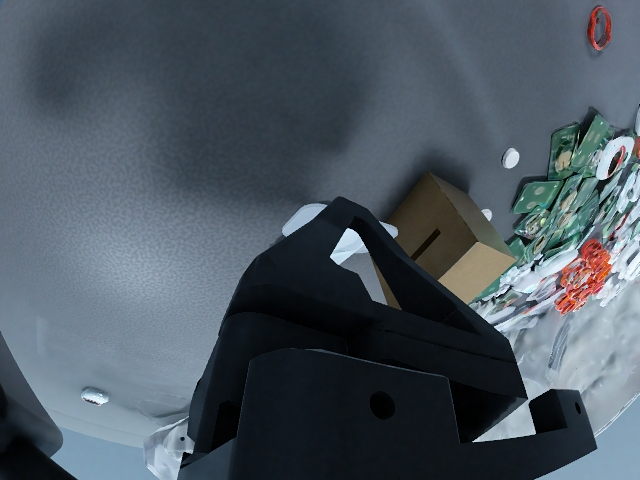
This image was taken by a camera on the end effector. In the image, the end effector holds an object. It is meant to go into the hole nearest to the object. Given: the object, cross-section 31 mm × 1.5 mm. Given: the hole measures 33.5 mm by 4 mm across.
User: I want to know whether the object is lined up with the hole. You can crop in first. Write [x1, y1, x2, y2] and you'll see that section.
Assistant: [200, 120, 460, 380]
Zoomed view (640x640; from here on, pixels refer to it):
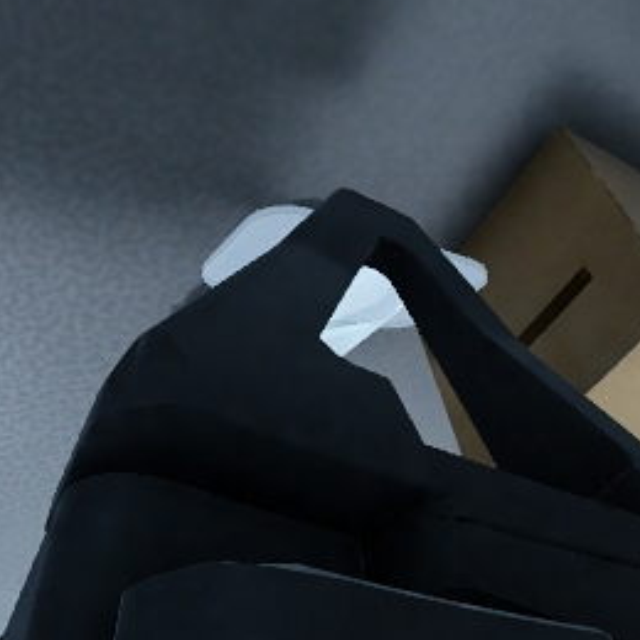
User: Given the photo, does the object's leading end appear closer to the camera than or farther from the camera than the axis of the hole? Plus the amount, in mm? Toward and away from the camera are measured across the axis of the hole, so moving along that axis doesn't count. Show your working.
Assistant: Leading end at [448, 303], hole at [534, 329]
Gap along the axis ≈ 16.9 mm
Pushed straight in, it lands at [510, 322]
Its miss has a component of 25.7 px farther from the camera
Scale that way ≈ 3.31 px/mm
Offset = 25.7 / 3.31 = 7.8 mm
Final answer: farther, 7.8 mm
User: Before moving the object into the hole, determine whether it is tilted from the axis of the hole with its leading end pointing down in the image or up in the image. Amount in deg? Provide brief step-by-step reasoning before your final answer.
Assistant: Leading end at [448, 303]
30 mm back along its center line: [314, 267]
If it were straight, that would be at [315, 262]
The difference has a component of 5.1 px down in the image
At about 5.76 px/mm, that's 5.1 / 5.76 = 0.9 mm
Its tail end leans asin(0.9 / 30) = 2° that way, so its leading end points up in the image
Final answer: up, 2°
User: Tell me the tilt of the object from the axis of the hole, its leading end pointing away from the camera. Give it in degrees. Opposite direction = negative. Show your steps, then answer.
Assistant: Leading end at [448, 303]
30 mm back along its center line: [314, 267]
If it were straight, that would be at [315, 262]
The difference has a component of 0.5 px closer to the camera
At about 2.54 px/mm, that's 0.5 / 2.54 = 0.2 mm
Its tail end leans asin(0.2 / 30) = 0° that way
Final answer: 0
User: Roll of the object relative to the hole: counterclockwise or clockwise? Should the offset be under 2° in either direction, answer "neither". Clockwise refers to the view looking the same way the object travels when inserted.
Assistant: clockwise
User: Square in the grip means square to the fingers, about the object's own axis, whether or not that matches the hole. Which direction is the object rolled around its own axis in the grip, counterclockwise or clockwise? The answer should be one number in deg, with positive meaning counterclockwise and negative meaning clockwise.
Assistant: -22
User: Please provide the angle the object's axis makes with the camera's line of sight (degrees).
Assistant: 53°
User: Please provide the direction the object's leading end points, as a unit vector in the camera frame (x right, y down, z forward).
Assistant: [0.88, 0.21, 0.43]
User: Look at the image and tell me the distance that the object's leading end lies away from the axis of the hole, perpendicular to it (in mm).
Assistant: 7.8 mm
